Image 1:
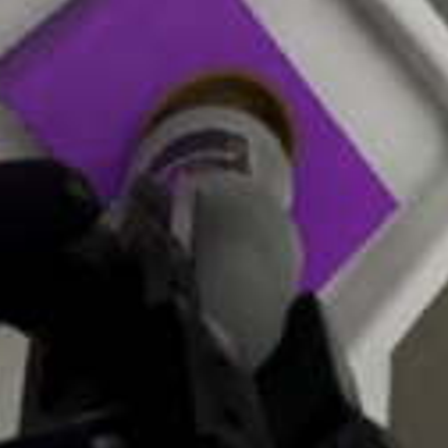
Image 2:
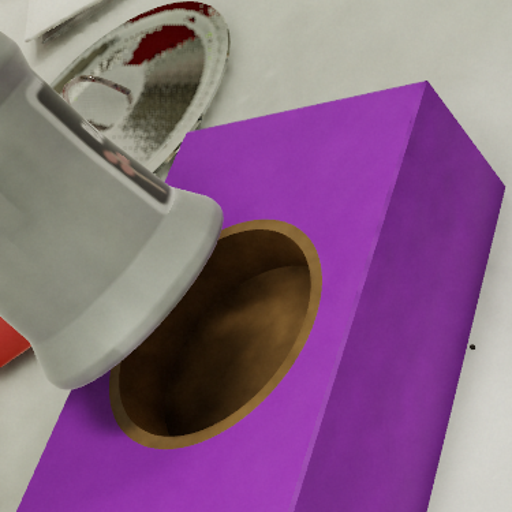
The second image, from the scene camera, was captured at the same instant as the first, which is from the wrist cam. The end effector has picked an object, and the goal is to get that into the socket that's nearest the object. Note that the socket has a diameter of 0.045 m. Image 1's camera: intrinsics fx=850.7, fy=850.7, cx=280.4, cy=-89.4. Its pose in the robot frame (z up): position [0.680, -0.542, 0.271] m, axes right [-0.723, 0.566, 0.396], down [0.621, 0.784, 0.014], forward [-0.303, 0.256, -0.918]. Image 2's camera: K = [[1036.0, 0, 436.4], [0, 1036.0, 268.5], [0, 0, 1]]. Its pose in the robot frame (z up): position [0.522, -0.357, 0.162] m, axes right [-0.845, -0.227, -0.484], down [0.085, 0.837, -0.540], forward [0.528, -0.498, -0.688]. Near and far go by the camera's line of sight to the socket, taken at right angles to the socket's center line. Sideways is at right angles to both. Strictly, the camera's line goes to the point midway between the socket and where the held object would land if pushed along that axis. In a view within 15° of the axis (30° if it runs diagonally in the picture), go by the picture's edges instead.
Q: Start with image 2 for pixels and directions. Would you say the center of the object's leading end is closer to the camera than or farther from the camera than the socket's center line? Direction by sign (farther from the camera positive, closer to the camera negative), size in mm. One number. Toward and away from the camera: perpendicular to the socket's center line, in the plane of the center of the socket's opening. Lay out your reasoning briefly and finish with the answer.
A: Image 2: leading end at [141, 296], socket at [211, 327]
Image 1: leading end at [210, 185], socket at [219, 154]
Let g be the gap along the axis, d the offset away from image 2's camera, and s the offset downward in image 2
s ≈ 3.3 mm
In image 2 it looks 13.6 mm out along the axis: 0.8 g + 0.6 d - 0.01 s = 13.6
In image 1 it looks 3.4 mm out along the axis: 0.43 g - 0.56 d + 0.71 s = 3.4
Solving: g = 11.7 mm, d = 7.1 mm
=> 7.1

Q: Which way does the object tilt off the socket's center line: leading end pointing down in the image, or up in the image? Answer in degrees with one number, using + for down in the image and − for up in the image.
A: 2

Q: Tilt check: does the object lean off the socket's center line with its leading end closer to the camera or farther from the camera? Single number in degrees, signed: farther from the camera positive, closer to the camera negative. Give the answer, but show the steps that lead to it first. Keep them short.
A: If it were straight, the object would be seen about 57° from end-on
It's seen about 75° from end-on
Its back end leans 75 - 57 = 18° farther from the camera, so its leading end points closer to the camera
=> -18
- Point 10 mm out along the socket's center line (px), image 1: [231, 164]
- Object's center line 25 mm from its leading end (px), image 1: [211, 222]
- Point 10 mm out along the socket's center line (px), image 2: [177, 300]
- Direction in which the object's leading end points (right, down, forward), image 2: [0.64, 0.64, 0.43]
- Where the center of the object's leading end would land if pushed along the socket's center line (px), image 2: [182, 327]
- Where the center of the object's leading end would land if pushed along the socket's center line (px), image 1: [197, 172]

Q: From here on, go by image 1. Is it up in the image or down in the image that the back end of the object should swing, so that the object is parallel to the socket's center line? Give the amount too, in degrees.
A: 1° up

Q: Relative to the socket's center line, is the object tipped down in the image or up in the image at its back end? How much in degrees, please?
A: 1° down

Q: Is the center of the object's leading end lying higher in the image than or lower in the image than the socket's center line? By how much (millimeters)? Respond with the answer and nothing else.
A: 4.5 mm lower

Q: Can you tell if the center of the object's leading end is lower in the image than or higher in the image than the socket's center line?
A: Lower

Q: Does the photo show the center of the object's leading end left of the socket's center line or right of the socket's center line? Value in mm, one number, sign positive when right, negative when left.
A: -6.5

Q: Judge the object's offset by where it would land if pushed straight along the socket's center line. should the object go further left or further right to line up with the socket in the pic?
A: further right
